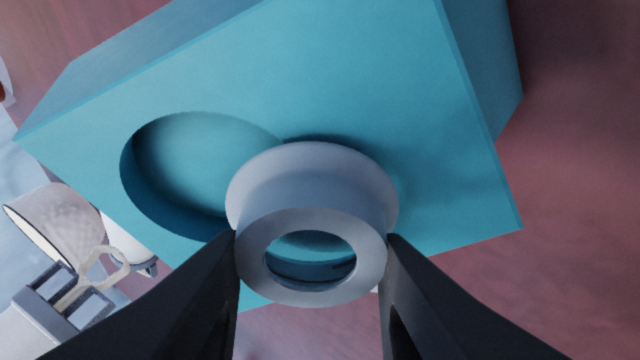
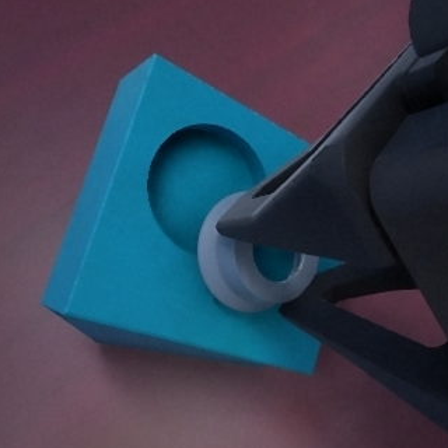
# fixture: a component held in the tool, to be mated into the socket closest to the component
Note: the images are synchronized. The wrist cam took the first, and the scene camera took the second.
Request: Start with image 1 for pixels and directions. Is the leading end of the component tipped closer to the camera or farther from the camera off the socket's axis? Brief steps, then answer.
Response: If it were straight, the component would be seen about 47° from end-on
It's seen about 44° from end-on
Its back end leans 47 - 44 = 3° closer to the camera, so its leading end points farther from the camera
Answer: Farther
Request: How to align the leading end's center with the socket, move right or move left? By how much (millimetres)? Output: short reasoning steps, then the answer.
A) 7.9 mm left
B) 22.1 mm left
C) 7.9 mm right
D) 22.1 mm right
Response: Leading end at (312, 209), socket at (214, 186)
Gap along the axis ≈ 3.2 mm
Pushed straight in, it lands at (312, 199)
Its miss has a component of 99.0 px right
Scale that way ≈ 4.48 px/mm
Offset = 99.0 / 4.48 = 22.1 mm
Answer: B
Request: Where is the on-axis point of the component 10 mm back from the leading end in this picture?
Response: (311, 243)
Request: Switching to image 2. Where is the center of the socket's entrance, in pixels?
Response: (212, 191)
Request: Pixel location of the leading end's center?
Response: (251, 251)
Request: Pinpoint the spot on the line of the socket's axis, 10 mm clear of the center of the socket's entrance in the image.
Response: (228, 188)
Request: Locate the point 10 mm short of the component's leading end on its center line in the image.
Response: (269, 251)
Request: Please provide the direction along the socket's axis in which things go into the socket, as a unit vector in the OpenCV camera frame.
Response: [-0.60, -0.04, 0.80]
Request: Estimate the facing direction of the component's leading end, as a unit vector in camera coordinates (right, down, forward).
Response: [-0.63, 0.00, 0.78]
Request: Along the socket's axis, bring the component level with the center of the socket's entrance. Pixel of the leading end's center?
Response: (246, 251)
